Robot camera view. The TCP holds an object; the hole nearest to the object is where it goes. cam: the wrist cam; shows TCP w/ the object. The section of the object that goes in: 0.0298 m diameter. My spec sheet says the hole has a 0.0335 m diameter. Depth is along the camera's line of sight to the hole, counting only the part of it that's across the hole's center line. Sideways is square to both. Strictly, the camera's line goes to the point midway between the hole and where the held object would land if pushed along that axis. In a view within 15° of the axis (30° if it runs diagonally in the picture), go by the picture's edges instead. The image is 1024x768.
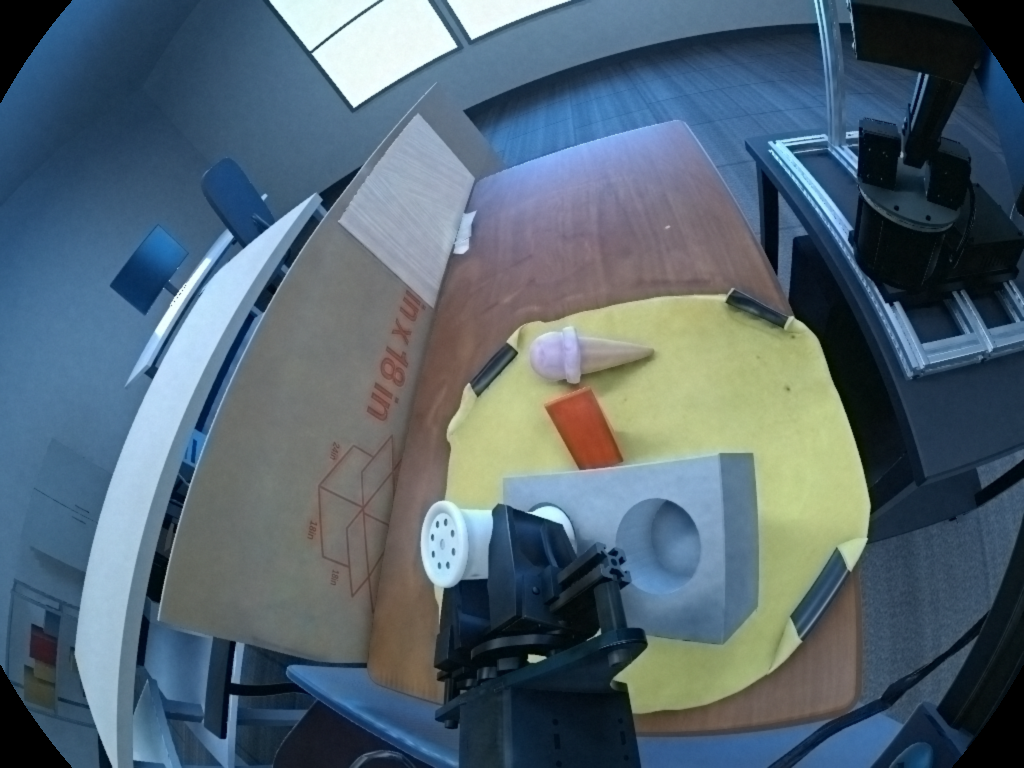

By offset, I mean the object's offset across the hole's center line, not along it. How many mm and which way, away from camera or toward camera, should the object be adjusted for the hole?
3.7 mm away from the camera.

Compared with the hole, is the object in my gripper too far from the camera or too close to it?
It's too close to the camera.

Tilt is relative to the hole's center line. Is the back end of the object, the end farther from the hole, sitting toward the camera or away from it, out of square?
Away from it

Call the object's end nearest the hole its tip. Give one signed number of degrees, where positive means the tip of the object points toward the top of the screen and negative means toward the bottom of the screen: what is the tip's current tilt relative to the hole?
-5

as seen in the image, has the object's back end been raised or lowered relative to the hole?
it's been raised.
